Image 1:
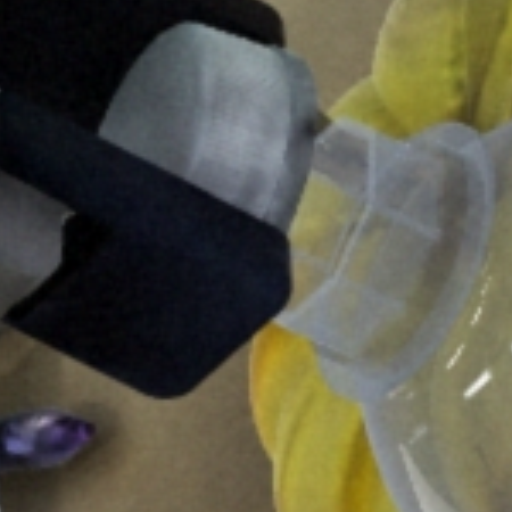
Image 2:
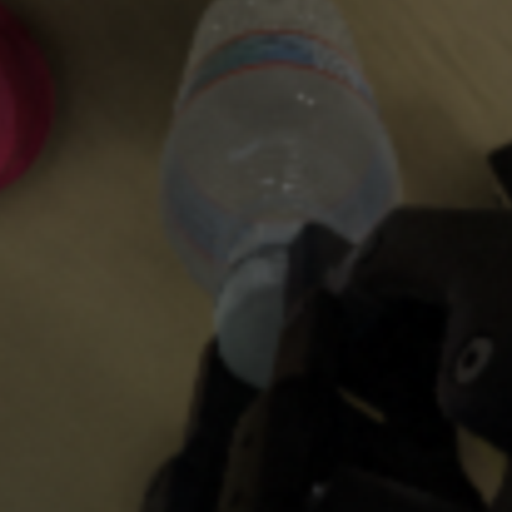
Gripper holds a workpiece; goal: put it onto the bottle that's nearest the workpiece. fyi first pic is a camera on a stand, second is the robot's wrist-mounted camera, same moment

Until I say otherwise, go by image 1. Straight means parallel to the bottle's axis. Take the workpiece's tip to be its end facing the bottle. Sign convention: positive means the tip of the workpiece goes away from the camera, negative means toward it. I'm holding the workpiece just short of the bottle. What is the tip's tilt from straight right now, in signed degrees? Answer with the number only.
-2

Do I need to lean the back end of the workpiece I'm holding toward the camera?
Yes.

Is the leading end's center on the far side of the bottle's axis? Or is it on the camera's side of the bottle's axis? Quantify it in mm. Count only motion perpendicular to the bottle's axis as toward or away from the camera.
1 mm to the far side

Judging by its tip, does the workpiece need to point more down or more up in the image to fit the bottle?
down

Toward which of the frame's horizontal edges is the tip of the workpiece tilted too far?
Toward the top edge
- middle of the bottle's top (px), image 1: (313, 220)
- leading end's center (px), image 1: (247, 188)
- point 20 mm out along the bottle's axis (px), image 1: (149, 146)
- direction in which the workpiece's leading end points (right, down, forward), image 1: [0.87, 0.31, 0.37]
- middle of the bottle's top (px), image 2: (282, 282)
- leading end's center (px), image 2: (282, 304)
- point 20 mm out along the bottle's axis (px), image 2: (284, 333)
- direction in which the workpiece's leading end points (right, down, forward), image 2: [-0.09, -0.45, 0.89]
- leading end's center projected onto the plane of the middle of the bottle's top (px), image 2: (281, 285)
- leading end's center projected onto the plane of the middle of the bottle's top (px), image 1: (311, 217)
